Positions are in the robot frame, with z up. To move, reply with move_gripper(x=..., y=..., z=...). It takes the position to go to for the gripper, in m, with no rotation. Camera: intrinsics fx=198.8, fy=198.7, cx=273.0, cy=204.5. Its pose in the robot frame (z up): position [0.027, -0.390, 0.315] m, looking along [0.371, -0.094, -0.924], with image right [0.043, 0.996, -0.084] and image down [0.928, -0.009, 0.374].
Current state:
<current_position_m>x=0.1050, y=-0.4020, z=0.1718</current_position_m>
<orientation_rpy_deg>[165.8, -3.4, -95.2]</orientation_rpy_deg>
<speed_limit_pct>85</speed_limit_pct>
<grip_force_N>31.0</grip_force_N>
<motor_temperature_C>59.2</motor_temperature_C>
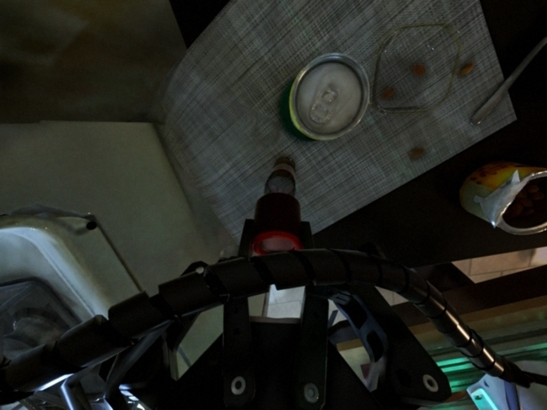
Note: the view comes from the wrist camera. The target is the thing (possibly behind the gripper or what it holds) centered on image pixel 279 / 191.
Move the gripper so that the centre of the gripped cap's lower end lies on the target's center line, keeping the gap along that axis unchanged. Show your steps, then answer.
Now at x=0.1050, y=-0.4020, z=0.1718
Move by x=-0.0023, y=-0.0004, z=0.0000
x: 0.1050 - 0.0023 = 0.1027
y: -0.4020 - 0.0004 = -0.4024
z: 0.1718 + 0.0000 = 0.1718
So: move_gripper(x=0.1027, y=-0.4024, z=0.1718)
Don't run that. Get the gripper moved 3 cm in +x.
move_gripper(x=0.1350, y=-0.4020, z=0.1718)
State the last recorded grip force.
31.0 N
